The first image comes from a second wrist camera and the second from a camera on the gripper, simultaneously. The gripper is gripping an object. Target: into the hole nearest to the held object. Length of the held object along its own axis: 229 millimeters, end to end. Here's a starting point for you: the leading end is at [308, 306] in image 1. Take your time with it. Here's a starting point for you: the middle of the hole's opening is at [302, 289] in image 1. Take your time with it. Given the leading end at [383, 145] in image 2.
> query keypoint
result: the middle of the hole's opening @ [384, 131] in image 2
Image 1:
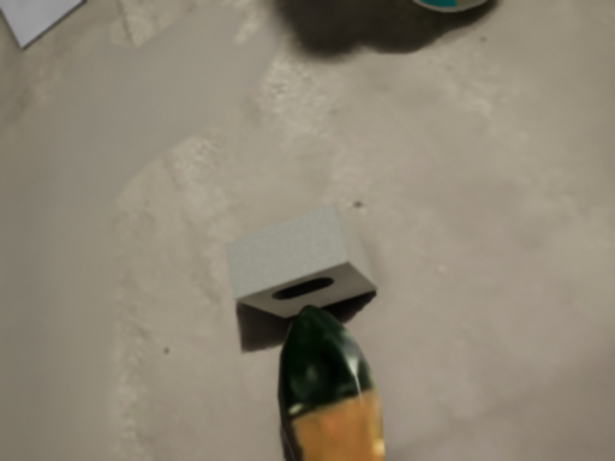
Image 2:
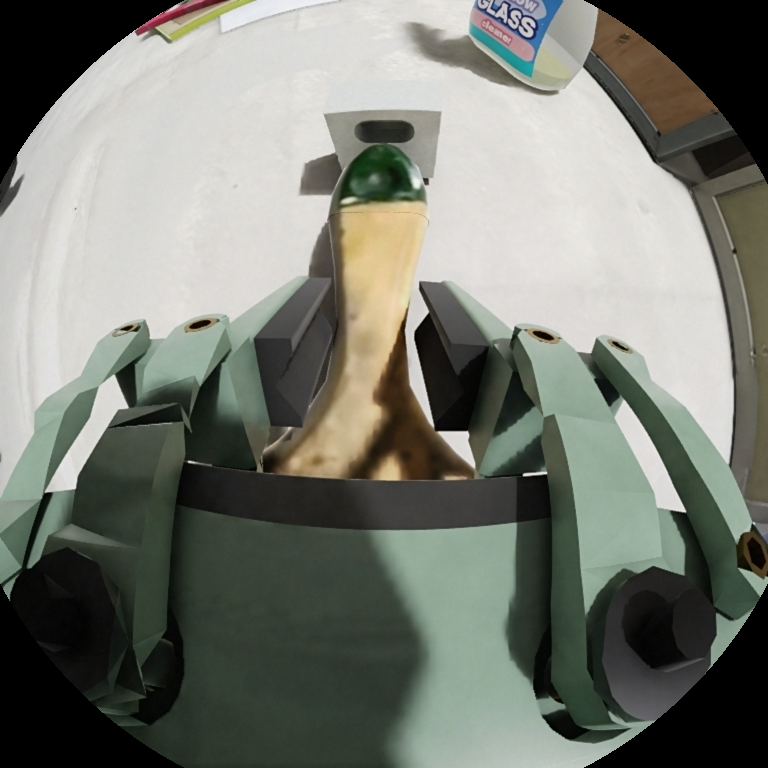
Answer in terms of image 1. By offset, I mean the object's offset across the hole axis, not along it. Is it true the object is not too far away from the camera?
No
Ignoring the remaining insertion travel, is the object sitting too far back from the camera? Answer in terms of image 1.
Yes.
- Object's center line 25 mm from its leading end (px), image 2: [380, 188]
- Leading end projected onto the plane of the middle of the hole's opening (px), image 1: [304, 290]
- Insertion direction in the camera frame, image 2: [0.05, -1.00, -0.02]
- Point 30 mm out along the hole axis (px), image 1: [319, 366]
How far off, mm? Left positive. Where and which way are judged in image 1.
-0.7 mm
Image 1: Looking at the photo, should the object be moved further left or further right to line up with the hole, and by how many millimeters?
Further left, 0.7 mm
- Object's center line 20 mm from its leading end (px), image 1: [319, 357]
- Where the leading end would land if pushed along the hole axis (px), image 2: [384, 135]
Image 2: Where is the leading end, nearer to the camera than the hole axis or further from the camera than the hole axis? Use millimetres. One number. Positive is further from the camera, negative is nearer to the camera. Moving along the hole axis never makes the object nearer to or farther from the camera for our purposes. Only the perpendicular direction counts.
2.6
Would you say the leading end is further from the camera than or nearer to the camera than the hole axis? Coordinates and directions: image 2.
Further
